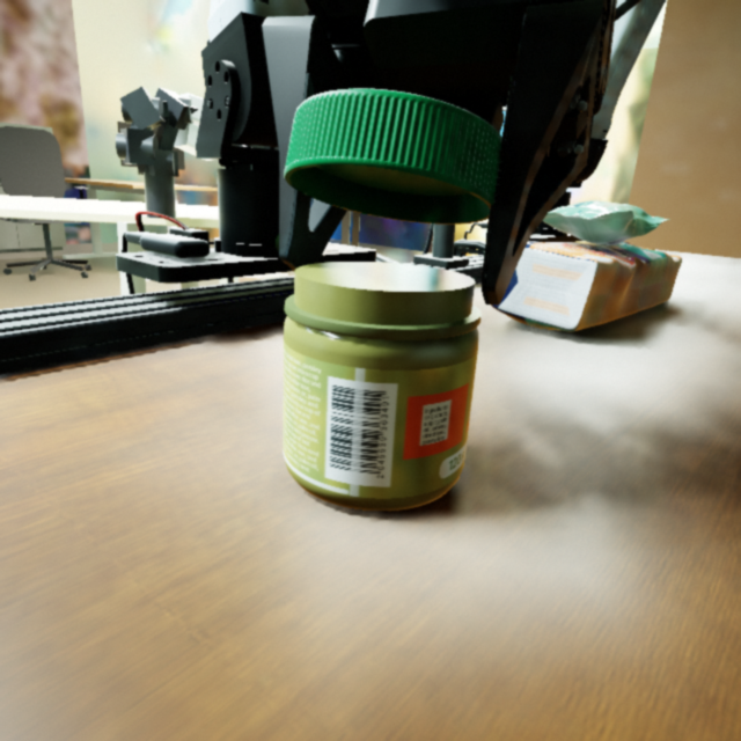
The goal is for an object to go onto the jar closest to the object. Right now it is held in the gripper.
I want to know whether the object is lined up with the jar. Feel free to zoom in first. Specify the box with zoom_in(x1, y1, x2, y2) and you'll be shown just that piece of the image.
zoom_in(210, 20, 560, 370)
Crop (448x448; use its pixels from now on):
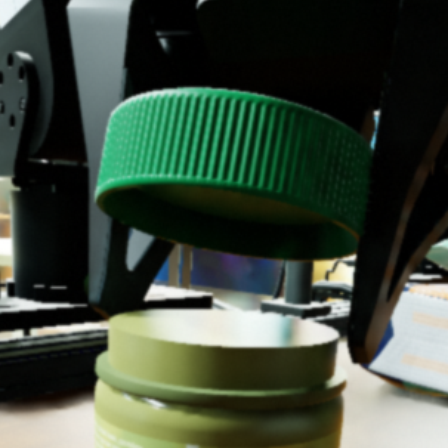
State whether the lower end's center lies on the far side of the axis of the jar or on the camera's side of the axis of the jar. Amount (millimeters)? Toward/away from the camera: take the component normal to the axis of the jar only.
Unclear from this view: somewhere between 4.0 mm to the camera's side and 7.0 mm to the far side. A closer look or another angle would help.
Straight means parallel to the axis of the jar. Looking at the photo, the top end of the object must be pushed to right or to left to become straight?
left
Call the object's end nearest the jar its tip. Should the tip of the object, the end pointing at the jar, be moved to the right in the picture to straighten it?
Yes
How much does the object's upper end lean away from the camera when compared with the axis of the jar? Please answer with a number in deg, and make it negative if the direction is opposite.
14
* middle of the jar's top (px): (223, 325)
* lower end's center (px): (229, 228)
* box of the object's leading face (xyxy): [95, 183, 366, 261]
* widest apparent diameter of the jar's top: 231 px
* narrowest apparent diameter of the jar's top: 36 px
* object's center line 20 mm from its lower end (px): (243, 146)
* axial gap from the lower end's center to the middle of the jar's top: 24.0 mm
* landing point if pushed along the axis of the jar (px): (223, 325)
